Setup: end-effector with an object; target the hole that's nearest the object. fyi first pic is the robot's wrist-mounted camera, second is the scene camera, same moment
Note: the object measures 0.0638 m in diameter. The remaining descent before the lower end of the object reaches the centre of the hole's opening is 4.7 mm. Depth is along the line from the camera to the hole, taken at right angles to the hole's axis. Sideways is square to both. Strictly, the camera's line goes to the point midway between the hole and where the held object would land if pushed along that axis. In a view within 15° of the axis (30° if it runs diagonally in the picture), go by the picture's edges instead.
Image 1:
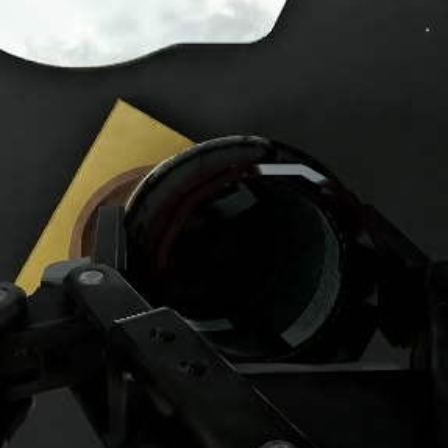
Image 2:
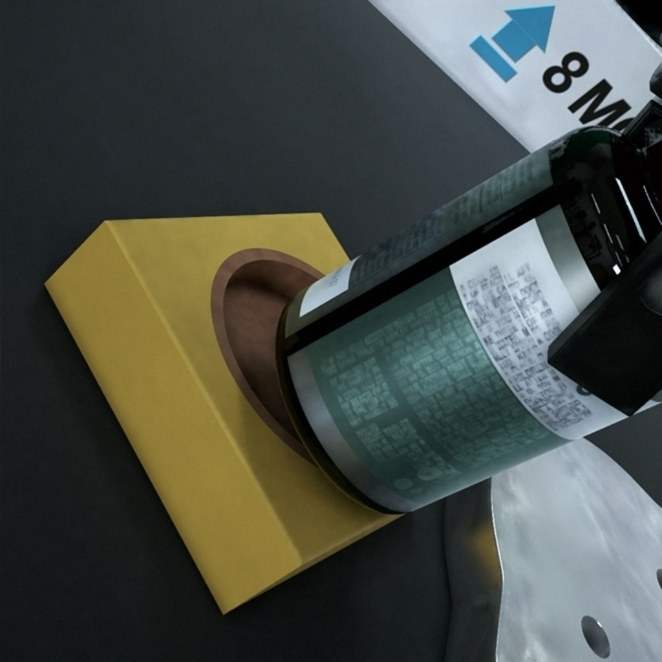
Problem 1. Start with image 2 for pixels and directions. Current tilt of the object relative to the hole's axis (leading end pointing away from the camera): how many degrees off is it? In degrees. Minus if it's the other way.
-3

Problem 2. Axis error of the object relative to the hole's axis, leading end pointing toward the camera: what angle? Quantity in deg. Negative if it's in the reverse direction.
+3

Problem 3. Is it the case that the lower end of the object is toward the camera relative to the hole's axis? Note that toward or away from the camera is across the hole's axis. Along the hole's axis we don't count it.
yes

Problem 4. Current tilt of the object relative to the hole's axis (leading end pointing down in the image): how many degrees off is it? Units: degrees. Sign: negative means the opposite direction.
-8

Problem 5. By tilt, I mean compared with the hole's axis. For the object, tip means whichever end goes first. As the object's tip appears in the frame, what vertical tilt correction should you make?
Tip tilted down
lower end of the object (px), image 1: [197, 234]
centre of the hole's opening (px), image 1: [161, 255]
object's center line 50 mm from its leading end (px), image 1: [219, 247]
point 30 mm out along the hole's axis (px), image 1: [168, 278]
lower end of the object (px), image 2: [346, 404]
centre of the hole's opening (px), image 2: [319, 360]
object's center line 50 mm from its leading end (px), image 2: [508, 321]
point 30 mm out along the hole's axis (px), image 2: [396, 300]
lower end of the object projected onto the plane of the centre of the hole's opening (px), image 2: [334, 413]
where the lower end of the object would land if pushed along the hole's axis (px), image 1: [196, 231]

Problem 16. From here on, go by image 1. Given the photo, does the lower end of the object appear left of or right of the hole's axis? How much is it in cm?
right, 1.7 cm

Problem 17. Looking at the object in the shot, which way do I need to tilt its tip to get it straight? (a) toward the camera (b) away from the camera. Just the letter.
a

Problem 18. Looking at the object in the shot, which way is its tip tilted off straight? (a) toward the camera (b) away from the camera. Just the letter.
b
